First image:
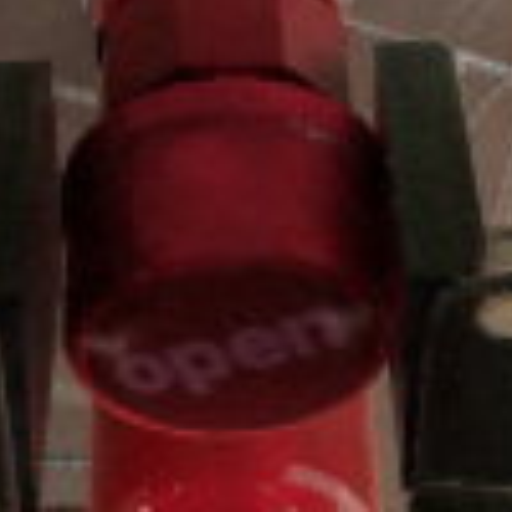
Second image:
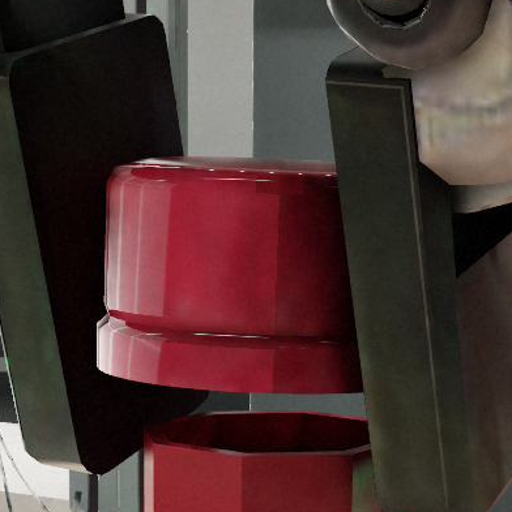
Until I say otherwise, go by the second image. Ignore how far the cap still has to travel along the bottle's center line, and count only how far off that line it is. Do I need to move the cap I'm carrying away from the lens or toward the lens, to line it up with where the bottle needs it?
I need to move it away from the lens.

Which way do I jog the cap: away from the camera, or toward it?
away

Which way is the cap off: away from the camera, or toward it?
toward

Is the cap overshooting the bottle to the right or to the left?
left
